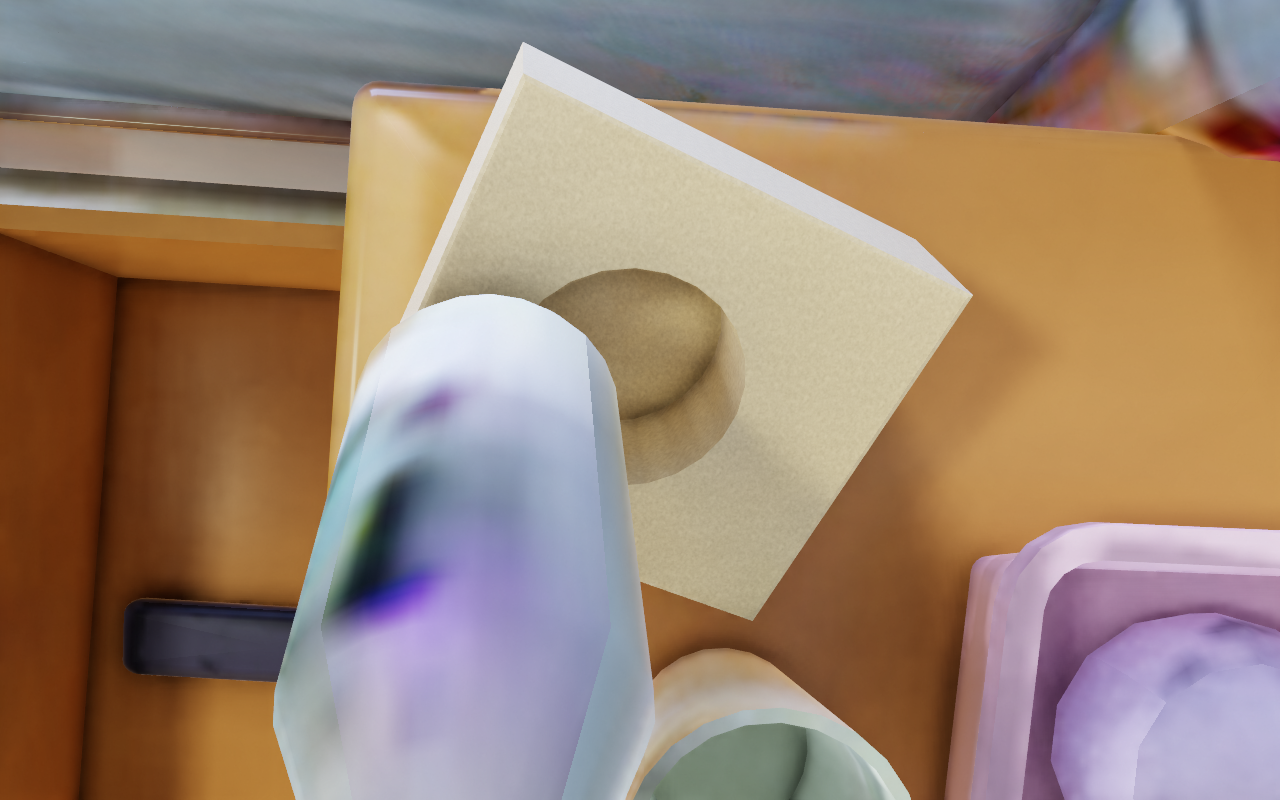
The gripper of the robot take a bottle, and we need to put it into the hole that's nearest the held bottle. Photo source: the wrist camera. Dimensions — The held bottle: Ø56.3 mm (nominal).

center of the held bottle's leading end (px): [489, 394]
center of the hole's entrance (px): [626, 382]
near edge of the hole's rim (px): [621, 268]
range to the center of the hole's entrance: 25.8 cm
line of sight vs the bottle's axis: 32 degrees
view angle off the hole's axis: 27 degrees
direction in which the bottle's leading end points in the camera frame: [-0.09, -0.54, 0.84]
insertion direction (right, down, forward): [-0.10, -0.46, 0.88]
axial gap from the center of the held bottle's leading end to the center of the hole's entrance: 0.020 m
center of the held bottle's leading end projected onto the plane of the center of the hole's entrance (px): [492, 356]

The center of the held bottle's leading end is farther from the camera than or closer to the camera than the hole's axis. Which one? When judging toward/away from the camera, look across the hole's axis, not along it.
closer

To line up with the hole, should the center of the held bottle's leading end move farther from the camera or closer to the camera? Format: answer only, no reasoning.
farther

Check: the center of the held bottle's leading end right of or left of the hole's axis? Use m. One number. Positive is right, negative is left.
-0.032

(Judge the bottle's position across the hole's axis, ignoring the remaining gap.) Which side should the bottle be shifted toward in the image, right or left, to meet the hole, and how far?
Right, 32 mm

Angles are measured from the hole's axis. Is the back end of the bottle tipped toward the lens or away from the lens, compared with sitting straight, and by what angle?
Away from the lens, 5°

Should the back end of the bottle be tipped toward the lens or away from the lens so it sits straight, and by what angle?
Toward the lens, 5°

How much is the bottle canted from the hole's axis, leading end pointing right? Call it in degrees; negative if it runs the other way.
1
